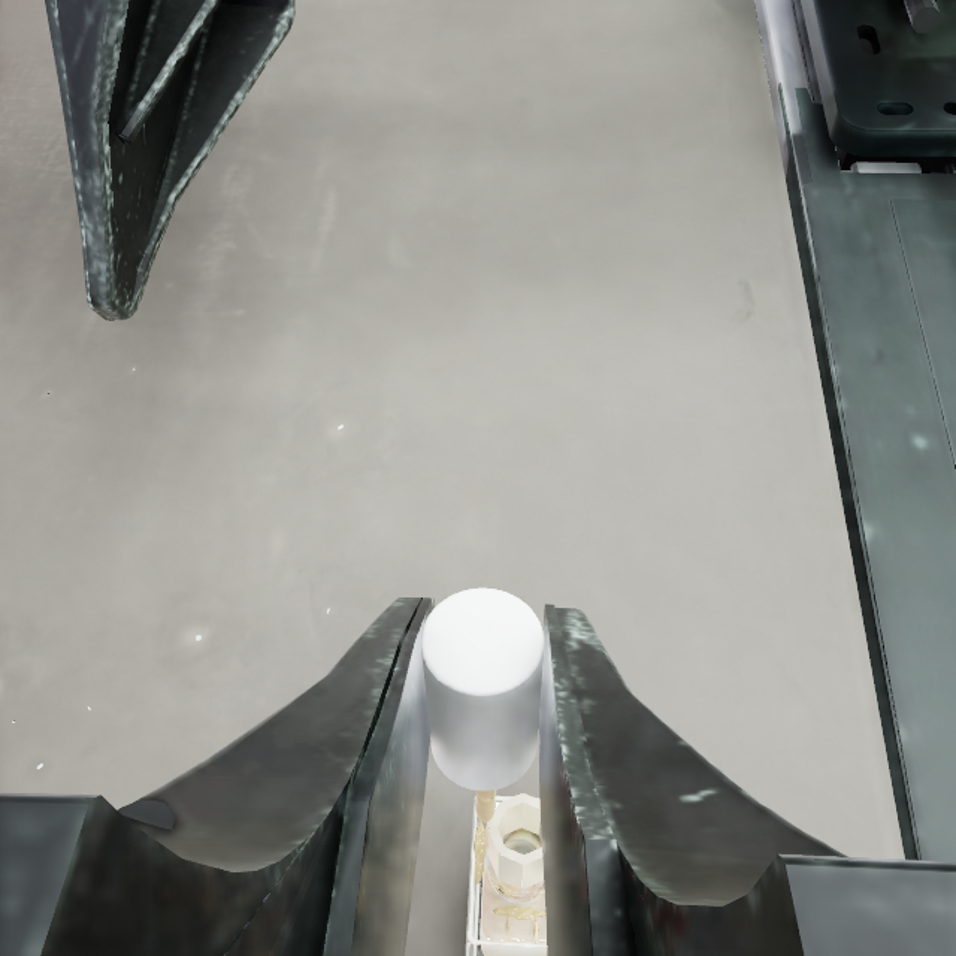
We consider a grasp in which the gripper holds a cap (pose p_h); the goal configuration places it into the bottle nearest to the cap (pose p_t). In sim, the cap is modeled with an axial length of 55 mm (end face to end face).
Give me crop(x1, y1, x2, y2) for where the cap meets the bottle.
crop(350, 680, 590, 920)
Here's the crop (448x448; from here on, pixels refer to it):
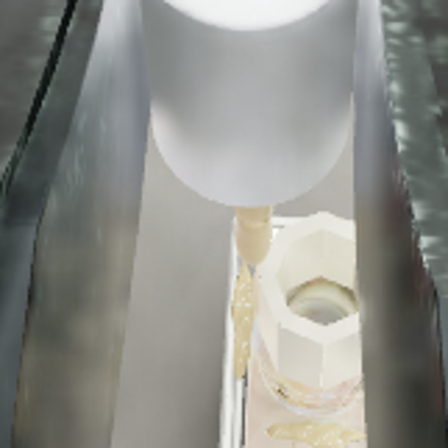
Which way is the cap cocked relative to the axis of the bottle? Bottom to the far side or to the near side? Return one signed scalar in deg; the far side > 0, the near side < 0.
-6
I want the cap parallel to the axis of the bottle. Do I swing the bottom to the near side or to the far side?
far side
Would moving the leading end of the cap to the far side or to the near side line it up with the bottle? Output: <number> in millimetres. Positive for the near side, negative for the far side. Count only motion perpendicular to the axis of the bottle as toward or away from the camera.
2
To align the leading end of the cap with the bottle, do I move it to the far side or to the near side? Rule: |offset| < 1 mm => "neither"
near side
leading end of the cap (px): [254, 251]
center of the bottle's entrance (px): [323, 277]
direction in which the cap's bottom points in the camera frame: [0.01, 0.63, 0.78]
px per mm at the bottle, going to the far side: 11.8
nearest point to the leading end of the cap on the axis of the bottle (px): [323, 272]
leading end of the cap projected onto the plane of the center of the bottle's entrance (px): [254, 255]
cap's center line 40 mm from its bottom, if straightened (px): [249, 85]
